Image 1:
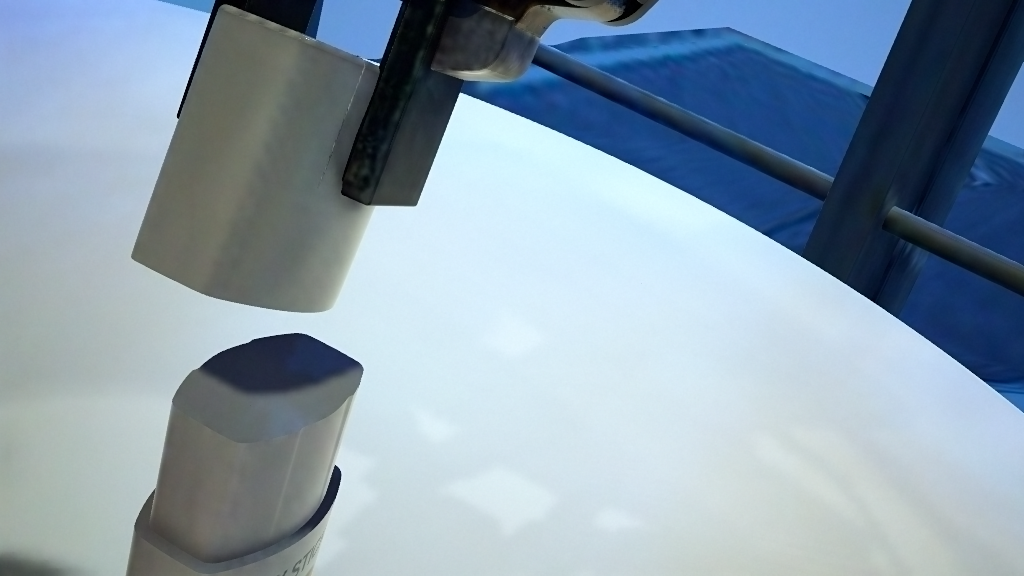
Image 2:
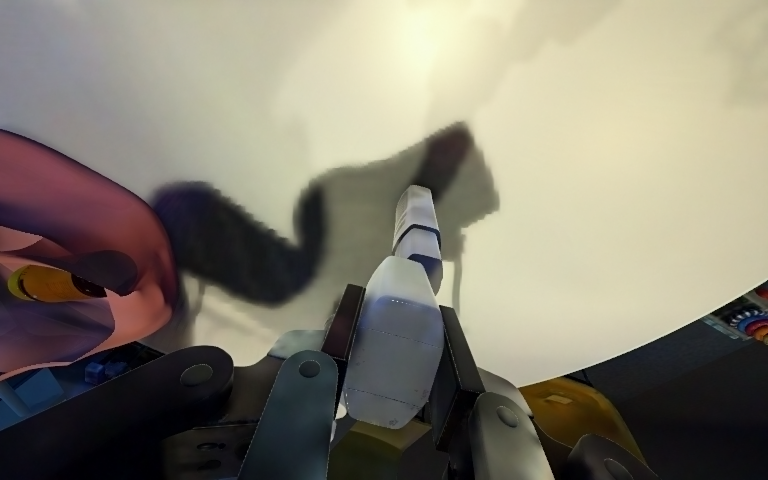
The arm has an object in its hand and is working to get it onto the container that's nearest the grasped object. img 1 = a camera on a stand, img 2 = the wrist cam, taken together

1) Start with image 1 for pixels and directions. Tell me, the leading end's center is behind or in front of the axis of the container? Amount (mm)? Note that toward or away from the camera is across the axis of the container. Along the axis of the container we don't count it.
behind, 6.0 mm
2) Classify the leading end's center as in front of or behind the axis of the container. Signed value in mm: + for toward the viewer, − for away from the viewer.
-6.0
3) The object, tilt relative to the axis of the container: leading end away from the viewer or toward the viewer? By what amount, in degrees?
toward, 18°
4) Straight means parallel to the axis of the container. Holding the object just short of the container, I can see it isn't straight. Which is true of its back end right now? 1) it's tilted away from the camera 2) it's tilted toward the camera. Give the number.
1
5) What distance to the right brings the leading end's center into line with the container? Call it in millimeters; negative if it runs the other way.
10.1
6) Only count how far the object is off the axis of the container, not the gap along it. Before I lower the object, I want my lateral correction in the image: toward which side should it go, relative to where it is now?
The right.
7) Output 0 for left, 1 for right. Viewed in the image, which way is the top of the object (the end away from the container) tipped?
1
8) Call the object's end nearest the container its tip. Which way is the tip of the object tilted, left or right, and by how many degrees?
Left, 7 degrees
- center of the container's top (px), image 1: [275, 382]
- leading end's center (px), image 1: [241, 280]
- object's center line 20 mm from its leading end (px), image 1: [281, 178]
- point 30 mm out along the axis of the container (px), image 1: [311, 239]
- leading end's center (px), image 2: [393, 302]
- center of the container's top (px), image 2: [416, 285]
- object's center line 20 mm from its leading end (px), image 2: [392, 324]
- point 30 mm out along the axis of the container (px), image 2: [417, 331]
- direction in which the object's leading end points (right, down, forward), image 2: [0.05, -0.21, 0.98]
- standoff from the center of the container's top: 15.9 mm
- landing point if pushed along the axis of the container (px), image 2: [395, 280]
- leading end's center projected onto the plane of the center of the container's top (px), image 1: [224, 354]
